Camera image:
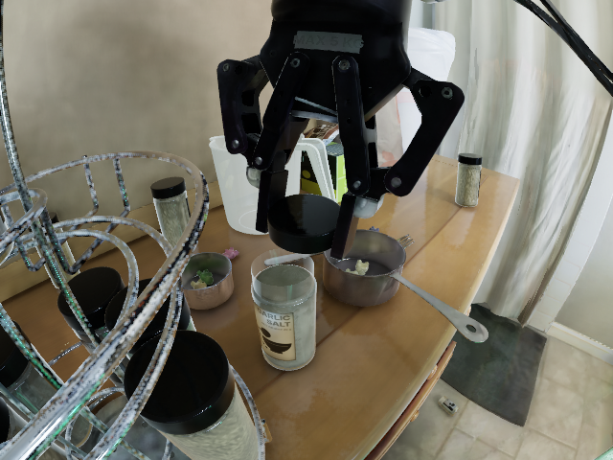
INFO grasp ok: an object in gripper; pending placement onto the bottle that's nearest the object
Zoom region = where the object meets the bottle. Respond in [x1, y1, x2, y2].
[220, 160, 420, 360]
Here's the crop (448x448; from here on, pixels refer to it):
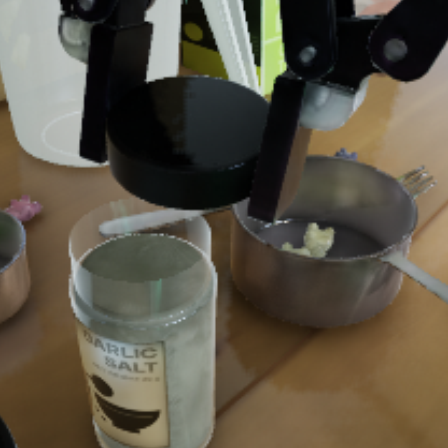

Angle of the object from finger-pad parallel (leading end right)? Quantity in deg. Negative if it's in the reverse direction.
1

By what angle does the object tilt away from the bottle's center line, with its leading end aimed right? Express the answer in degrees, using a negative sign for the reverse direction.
-1

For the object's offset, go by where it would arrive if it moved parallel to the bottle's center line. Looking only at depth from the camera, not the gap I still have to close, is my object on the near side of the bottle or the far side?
It's on the far side.

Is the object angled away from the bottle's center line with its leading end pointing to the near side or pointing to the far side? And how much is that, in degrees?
8 degrees to the far side

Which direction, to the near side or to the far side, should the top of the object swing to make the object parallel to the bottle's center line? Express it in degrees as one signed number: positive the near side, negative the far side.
-8

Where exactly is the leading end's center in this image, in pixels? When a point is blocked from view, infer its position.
(192, 155)

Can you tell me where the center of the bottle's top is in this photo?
(142, 271)

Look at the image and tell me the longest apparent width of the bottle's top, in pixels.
128

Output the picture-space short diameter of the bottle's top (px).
81

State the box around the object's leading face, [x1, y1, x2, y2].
[107, 109, 275, 210]

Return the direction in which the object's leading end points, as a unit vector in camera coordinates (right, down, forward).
[-0.01, 0.80, 0.60]

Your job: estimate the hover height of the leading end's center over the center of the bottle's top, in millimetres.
36.0

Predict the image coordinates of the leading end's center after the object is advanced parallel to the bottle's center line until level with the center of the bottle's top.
(193, 259)

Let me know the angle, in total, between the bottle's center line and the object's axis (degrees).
8

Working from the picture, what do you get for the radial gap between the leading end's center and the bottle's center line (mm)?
15.8
